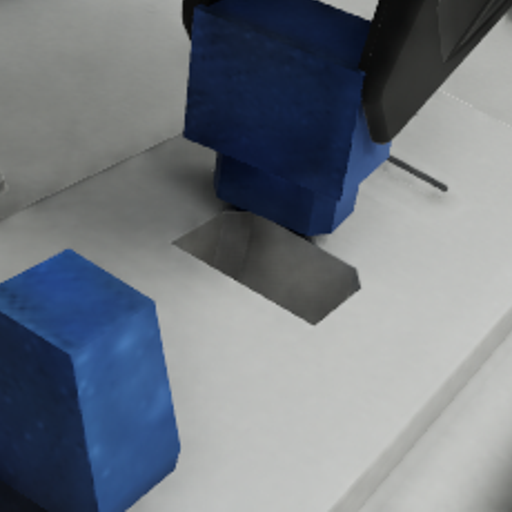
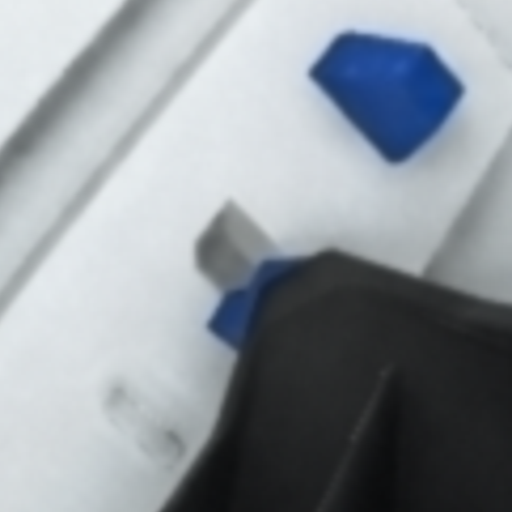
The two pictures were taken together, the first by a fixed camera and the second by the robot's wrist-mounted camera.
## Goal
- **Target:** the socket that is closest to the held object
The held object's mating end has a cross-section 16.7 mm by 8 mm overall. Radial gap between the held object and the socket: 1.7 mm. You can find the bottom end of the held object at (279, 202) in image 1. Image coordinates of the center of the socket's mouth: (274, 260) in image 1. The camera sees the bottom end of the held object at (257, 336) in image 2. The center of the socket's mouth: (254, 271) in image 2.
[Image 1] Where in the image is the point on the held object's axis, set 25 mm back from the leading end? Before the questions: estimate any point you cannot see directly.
(305, 28)

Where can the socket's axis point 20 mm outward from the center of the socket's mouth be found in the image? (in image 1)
(308, 121)

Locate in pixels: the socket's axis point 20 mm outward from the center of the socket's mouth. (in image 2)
(337, 267)

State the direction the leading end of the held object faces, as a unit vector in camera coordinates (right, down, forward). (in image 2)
[-0.63, -0.03, 0.78]

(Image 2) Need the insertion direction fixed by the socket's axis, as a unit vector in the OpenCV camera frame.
[-0.58, -0.03, 0.82]

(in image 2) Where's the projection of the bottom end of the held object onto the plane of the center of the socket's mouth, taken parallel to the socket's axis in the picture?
(251, 336)

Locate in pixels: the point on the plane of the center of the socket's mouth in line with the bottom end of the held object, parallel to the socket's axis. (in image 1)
(277, 212)

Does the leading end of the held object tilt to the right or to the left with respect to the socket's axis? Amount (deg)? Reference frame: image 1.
Right, 4 degrees

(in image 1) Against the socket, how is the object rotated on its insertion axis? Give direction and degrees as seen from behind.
Anticlockwise 5°

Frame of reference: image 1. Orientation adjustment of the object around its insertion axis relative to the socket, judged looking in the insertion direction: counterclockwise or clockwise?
clockwise

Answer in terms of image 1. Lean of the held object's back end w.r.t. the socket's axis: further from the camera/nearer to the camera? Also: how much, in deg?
Nearer, 1 degree

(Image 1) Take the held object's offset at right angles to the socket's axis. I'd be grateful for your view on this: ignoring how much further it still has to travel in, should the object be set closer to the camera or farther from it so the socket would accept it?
closer

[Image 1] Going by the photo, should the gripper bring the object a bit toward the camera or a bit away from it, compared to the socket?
A bit toward the camera, 9.3 mm.

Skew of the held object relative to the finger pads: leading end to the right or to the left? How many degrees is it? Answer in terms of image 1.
Left, 1 degree
